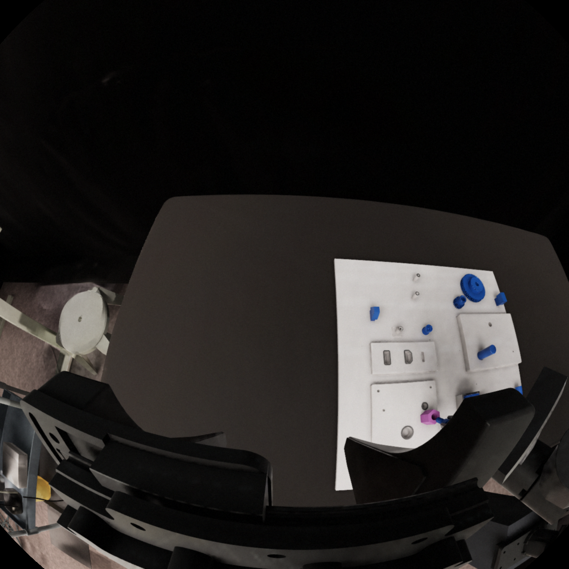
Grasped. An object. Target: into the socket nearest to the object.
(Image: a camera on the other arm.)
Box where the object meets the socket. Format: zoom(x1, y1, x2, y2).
zoom(370, 360, 470, 460)
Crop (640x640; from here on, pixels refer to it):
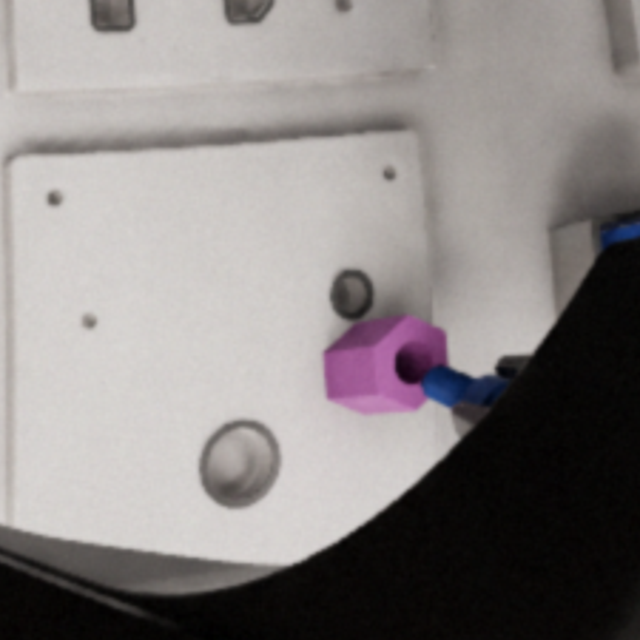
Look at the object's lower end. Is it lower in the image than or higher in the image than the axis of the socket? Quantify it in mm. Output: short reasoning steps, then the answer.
Leading end at (435, 381), socket at (413, 362)
Gap along the axis ≈ 2.7 mm
Pushed straight in, it lands at (429, 382)
Its miss has a component of 21.4 px toward the bottom of the picture
Scale that way ≈ 4.3 px/mm
Offset = 21.4 / 4.3 = 5.0 mm
=> lower, 5.0 mm
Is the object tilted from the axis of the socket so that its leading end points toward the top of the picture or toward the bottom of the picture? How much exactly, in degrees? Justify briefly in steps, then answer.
Leading end at (435, 381)
20 mm back along its center line: (482, 401)
If it were straight, that would be at (483, 376)
The difference has a component of 25.1 px toward the bottom of the picture
At about 4.53 px/mm, that's 25.1 / 4.53 = 5.5 mm
Its tail end leans asin(5.5 / 20) = 16° that way, so its leading end points toward the top of the picture
=> up, 16°
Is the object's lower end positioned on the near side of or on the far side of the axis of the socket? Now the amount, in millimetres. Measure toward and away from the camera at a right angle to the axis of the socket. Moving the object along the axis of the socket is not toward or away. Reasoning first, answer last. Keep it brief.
Leading end at (435, 381), socket at (413, 362)
Gap along the axis ≈ 2.7 mm
Pushed straight in, it lands at (429, 382)
Its miss has a component of 16.1 px to the far side
Scale that way ≈ 3.65 px/mm
Offset = 16.1 / 3.65 = 4.4 mm
=> far side, 4.4 mm
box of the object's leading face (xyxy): [420, 364, 450, 398]
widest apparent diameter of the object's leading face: 37 px
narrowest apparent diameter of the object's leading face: 27 px
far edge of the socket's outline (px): (431, 360)
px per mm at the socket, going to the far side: 3.7
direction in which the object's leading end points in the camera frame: [0.02, 0.24, 0.97]
